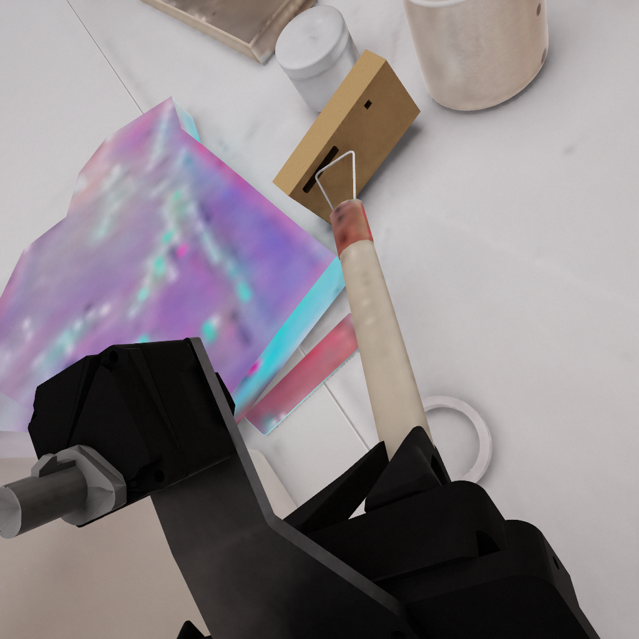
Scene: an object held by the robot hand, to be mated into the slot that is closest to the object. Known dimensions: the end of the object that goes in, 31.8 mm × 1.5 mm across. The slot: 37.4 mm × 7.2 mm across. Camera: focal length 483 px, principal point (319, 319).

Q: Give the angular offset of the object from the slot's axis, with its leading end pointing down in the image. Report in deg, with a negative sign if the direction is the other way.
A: -21

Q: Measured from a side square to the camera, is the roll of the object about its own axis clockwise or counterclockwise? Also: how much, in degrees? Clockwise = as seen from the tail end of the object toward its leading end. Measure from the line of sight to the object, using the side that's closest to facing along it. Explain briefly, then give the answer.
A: Across its leading end, its midline runs from (316, 172) to (350, 150)
Square to the camera, that would run from (314, 167) to (353, 155)
So it's rolled about 20° counterclockwise
So: 20° counterclockwise

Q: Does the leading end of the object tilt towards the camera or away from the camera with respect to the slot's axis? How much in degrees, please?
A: 20° away
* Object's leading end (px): (333, 161)
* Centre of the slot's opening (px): (320, 169)
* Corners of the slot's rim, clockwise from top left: (334, 144), (339, 149), (307, 194), (301, 190)
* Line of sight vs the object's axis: 34°
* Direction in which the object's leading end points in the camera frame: [-0.13, -0.77, 0.62]
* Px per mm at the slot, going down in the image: 1.5
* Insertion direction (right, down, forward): [-0.59, -0.62, 0.52]
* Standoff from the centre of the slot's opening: 6.2 mm
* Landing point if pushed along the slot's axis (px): (328, 157)
